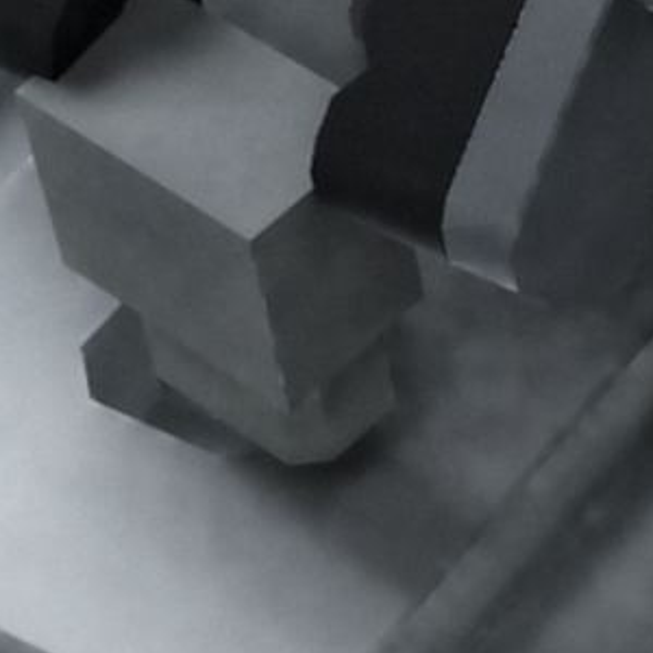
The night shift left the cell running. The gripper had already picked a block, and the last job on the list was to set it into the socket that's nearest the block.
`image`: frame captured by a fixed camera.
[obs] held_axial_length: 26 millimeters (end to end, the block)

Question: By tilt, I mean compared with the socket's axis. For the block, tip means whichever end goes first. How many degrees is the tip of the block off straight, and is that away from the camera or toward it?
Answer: 3°, away from the camera

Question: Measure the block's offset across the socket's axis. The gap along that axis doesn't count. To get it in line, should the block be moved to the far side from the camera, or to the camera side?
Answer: To the far side from the camera, 5.9 mm.

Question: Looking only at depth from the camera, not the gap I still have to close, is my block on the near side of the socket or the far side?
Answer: It's on the near side.

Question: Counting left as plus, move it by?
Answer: 4.1 mm

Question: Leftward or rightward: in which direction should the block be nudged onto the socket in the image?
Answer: Leftward

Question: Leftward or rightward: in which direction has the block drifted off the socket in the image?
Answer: Rightward
